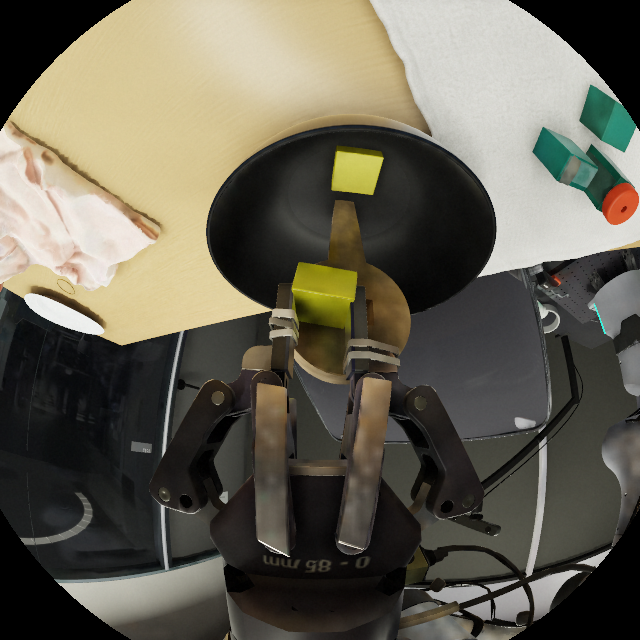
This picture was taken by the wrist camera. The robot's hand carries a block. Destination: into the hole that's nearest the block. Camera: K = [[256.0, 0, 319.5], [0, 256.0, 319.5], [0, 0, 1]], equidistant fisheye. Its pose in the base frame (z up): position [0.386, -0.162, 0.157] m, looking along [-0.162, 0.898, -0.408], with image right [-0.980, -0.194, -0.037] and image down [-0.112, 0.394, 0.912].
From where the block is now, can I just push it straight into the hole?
No. Tilt the block's tail end 2 deg toward the viewer, pivoting on its leading end. Roll it 8 deg anticlockwise, as seen from its tail end. Move the block 14 mm to the right and 7 mm away from the viewer. Then push it straight in.

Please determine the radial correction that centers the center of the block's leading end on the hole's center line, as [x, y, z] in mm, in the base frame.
[-15.3, -1.9, -2.9]

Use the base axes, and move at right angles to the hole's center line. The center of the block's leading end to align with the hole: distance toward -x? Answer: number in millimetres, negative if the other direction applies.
15

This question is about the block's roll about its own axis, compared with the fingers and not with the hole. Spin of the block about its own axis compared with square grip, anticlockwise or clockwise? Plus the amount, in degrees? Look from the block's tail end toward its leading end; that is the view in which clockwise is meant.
8 deg clockwise

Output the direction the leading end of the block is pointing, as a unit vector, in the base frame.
[-0.12, 0.99, 0.04]

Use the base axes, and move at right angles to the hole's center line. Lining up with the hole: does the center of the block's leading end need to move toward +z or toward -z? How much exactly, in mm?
3 mm -z

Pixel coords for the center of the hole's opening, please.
[349, 310]

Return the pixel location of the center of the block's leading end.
[320, 312]

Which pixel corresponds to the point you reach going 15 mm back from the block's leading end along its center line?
[322, 297]

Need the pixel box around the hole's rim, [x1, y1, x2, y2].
[323, 296, 374, 325]

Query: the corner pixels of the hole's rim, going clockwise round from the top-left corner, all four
[324, 296], [372, 299], [374, 325], [323, 322]

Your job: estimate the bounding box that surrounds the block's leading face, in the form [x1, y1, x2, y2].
[292, 295, 347, 329]

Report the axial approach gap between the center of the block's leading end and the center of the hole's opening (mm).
2

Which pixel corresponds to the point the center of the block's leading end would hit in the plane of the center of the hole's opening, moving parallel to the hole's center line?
[320, 313]

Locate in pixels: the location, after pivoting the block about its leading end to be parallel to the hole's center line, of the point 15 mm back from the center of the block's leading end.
[323, 298]

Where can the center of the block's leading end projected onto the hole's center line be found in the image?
[349, 309]
